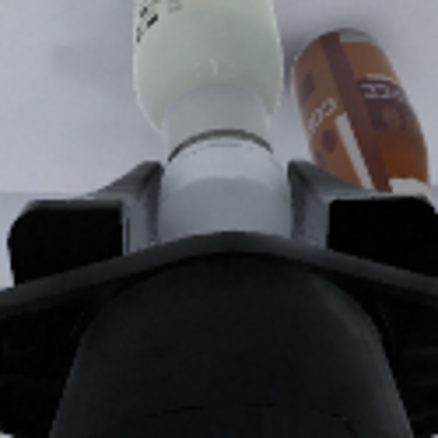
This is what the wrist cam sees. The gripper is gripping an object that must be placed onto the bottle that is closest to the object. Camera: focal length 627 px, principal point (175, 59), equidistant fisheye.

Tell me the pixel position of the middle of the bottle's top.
(221, 167)
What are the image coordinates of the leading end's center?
(224, 193)
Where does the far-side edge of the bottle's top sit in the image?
(225, 200)
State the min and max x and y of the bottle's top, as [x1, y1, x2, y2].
[165, 128, 275, 201]
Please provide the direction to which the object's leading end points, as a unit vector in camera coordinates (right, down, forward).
[0.06, -0.41, 0.91]
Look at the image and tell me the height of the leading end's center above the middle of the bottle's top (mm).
7.1
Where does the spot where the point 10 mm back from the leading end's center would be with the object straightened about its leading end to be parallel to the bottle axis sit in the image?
(228, 219)
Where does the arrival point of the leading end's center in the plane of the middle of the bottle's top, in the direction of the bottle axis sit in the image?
(222, 175)
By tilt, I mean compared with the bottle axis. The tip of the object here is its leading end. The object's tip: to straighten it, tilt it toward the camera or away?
Toward, by 16°.
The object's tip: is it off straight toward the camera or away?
Away, by 16°.
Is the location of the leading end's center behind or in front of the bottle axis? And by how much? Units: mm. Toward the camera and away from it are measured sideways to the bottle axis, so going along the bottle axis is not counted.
3.7 mm behind
